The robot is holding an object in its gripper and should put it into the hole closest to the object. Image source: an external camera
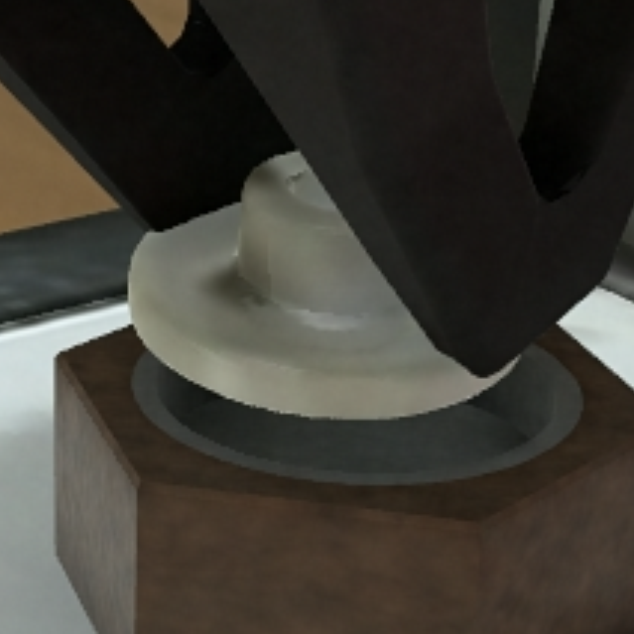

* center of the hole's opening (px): (355, 384)
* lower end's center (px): (326, 320)
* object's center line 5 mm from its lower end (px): (331, 262)
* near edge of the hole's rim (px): (352, 472)
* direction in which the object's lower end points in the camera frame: [-0.04, 0.85, 0.53]
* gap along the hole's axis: 6.8 mm
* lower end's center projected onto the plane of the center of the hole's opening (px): (322, 402)

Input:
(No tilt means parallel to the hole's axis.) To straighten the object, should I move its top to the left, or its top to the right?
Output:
Top to the left

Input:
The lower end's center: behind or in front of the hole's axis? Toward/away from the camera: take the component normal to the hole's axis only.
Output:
in front

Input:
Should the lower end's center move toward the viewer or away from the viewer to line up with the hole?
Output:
away

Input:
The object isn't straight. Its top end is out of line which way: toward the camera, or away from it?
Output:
toward

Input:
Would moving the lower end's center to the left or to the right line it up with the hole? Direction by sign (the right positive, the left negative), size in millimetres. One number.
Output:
2.5

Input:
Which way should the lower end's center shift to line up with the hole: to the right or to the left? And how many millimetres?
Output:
right, 2.5 mm
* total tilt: 8 deg
